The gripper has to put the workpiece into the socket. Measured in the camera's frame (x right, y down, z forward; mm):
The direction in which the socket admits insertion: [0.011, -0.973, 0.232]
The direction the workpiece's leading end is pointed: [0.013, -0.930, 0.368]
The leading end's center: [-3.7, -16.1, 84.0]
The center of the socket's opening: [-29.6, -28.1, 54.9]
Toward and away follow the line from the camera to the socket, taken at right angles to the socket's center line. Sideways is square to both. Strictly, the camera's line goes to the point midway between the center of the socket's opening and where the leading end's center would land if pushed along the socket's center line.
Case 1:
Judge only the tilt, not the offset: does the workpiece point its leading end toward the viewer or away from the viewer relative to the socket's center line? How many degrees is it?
Away, 8°

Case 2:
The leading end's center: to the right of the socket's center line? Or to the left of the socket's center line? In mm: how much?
Right, 33.1 mm

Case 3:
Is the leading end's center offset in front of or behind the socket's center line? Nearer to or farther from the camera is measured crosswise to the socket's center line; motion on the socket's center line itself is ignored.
Behind

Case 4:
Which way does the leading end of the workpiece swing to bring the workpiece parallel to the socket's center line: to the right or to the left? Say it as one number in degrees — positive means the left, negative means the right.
2
